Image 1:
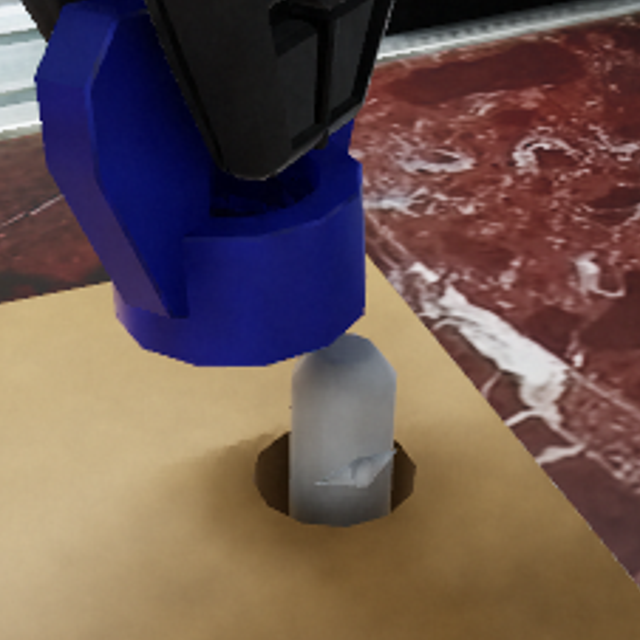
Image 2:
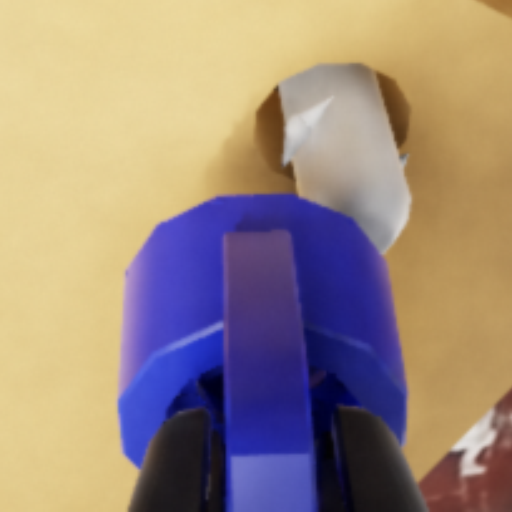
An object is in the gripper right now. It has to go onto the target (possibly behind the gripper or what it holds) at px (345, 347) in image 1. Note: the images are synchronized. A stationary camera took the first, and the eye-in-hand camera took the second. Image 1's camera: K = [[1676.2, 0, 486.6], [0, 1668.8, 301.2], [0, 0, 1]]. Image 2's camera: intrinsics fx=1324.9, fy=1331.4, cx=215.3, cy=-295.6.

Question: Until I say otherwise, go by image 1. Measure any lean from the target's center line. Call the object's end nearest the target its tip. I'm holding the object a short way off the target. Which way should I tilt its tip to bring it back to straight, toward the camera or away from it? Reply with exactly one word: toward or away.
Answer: away
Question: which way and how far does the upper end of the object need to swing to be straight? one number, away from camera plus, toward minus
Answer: -2.7°
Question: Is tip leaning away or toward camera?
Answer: toward
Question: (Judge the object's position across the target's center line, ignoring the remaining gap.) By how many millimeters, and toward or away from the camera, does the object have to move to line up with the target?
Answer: 3.5 mm toward the camera.
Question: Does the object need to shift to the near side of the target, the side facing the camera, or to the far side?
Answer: near
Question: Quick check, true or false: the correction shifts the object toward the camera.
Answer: True
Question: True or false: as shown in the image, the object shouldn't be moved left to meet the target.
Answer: True
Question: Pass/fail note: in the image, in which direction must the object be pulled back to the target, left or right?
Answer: Right
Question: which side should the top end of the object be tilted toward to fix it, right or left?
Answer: right
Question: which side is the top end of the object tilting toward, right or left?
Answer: left
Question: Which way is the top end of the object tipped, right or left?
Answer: It's tipped left.
